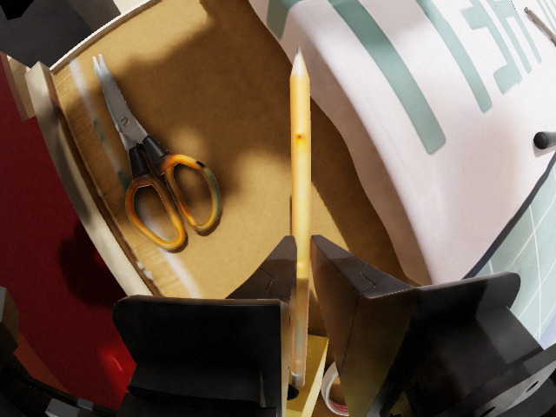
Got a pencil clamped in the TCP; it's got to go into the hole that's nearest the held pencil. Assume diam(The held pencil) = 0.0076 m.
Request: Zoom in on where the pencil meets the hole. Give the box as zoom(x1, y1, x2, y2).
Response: zoom(260, 317, 360, 417)
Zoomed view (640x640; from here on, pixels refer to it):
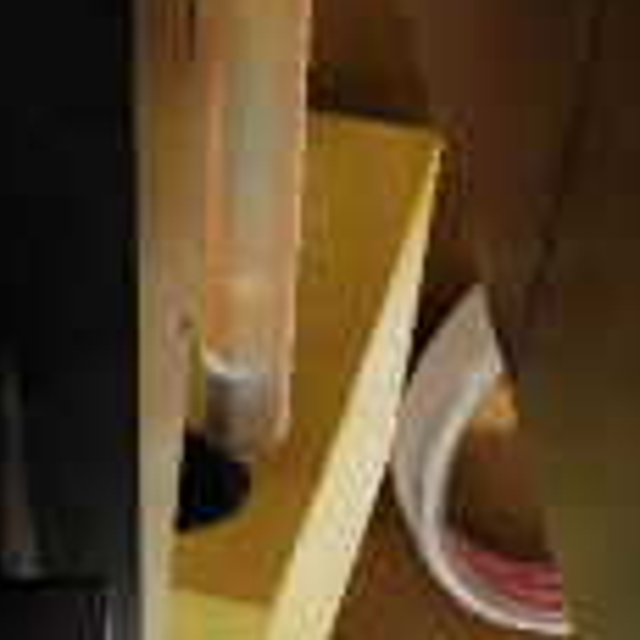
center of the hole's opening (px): (166, 478)

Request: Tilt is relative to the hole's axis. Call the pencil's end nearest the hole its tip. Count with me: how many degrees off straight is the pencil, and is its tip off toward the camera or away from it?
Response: 9 degrees, away from the camera.

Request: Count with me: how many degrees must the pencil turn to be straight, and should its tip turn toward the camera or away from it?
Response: 9 degrees, toward the camera.

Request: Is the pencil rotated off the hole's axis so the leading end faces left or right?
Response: right

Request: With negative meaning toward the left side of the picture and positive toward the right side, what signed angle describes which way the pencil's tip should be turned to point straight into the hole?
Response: -3°

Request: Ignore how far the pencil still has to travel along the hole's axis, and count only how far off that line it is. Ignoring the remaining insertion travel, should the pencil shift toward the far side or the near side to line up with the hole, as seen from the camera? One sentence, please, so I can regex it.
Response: It should shift toward the near side.

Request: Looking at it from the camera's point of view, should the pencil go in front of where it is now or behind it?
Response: front
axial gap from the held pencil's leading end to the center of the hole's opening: 2.0 mm
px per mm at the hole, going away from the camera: 7.3
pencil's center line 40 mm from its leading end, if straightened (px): (284, 69)

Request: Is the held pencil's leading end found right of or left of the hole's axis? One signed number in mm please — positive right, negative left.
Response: 6.3
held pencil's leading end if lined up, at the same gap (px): (168, 462)
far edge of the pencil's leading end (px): (245, 407)
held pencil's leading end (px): (243, 437)
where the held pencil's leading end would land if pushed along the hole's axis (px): (241, 452)
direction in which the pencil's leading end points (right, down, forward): [0.02, 0.98, 0.22]
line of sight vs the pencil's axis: 39°
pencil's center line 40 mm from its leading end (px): (254, 111)
